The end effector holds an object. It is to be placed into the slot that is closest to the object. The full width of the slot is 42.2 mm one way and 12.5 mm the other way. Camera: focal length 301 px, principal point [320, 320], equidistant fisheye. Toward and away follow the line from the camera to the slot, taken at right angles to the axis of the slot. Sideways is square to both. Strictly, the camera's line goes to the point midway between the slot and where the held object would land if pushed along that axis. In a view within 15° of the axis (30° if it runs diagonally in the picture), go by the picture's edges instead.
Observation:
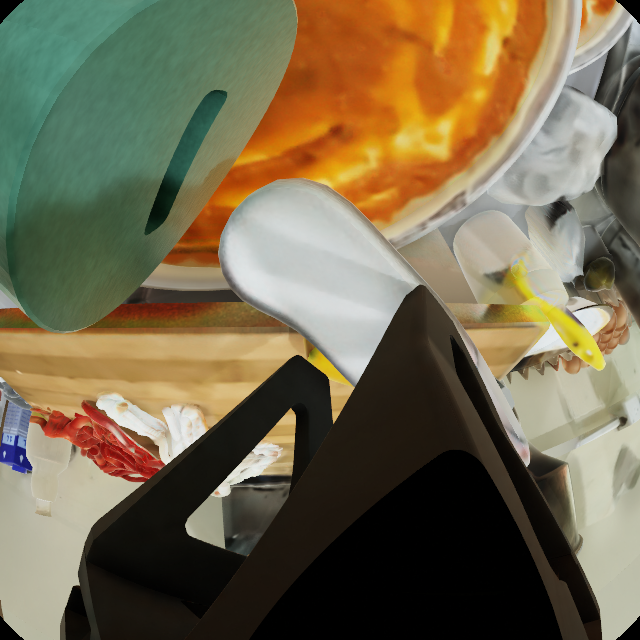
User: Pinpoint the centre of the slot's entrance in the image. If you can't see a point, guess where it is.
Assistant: [179, 166]
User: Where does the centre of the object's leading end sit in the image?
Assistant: [241, 203]
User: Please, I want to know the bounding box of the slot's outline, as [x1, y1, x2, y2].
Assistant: [144, 89, 226, 234]
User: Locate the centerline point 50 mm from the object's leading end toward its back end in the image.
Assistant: [371, 344]
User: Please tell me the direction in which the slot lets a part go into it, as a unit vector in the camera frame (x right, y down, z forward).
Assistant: [-0.80, -0.53, -0.28]
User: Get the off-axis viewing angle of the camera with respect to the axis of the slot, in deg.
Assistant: 68 degrees
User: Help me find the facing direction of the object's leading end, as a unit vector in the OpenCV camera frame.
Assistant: [-0.65, -0.68, -0.33]
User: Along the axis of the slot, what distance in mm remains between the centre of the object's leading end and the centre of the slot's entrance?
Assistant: 19 mm
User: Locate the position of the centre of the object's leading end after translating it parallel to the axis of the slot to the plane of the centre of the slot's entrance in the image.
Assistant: [180, 164]
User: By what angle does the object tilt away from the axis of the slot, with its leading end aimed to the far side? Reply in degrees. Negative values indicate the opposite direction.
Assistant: -1
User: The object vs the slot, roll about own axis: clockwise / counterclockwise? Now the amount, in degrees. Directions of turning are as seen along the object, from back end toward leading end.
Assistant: Counterclockwise, 10 degrees
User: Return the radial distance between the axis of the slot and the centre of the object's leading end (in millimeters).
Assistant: 1 mm
